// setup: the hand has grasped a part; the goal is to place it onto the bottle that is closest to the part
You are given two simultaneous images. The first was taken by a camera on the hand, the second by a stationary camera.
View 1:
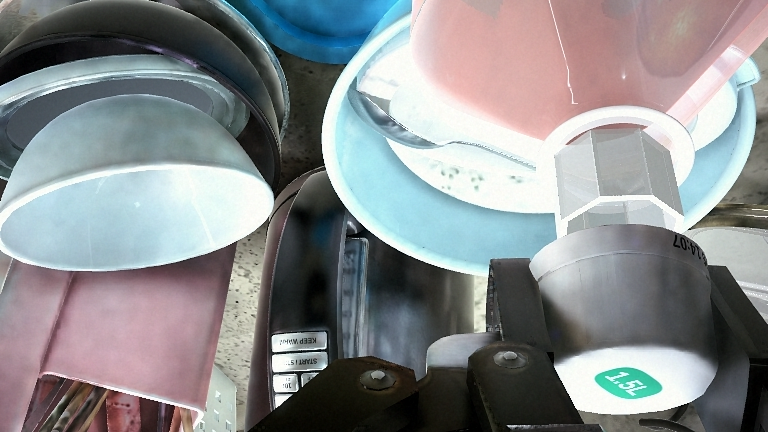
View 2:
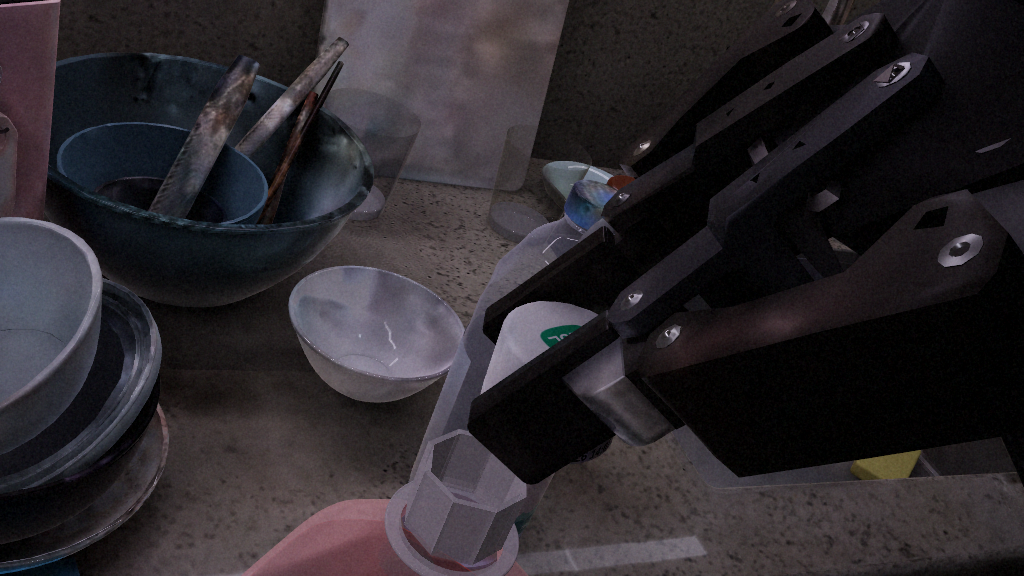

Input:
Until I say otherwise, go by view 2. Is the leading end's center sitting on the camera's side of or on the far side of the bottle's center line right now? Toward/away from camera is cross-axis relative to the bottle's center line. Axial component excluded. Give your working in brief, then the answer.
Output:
View 2: leading end at (546, 416), bottle at (476, 468)
View 1: leading end at (615, 269), bottle at (619, 234)
Let g be the gap along the axis, d the offset away from view 2's camera, and s the offset to the right in view 2
s ≈ 9.4 mm
In view 2 it looks 16.8 mm out along the axis: 0.75 g + 0.66 d - 0.02 s = 16.8
In view 1 it looks 6.3 mm out along the axis: 0.79 g - 0.28 d - 0.54 s = 6.3
Solving: g = 16.8 mm, d = 6.7 mm
=> far side
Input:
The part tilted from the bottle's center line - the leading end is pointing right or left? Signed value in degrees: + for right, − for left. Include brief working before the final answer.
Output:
Leading end at (546, 416)
10 mm back along its center line: (557, 381)
If it were straight, that would be at (562, 383)
The difference has a component of 4.7 px left
At about 4.59 px/mm, that's 4.7 / 4.59 = 1.0 mm
Its rear end leans asin(1.0 / 10) = 6° that way, so its leading end points right
=> +6
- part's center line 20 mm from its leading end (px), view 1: (627, 372)
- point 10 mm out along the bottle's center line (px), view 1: (625, 274)
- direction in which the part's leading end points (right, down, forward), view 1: [0.05, -0.83, 0.55]
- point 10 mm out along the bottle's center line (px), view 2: (490, 437)
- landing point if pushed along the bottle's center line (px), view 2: (521, 468)
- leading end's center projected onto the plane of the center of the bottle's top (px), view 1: (604, 199)
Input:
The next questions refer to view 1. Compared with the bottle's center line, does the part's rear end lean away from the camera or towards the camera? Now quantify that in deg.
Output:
away, 6 degrees
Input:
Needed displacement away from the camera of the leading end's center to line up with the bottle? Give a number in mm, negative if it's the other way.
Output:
+11.5
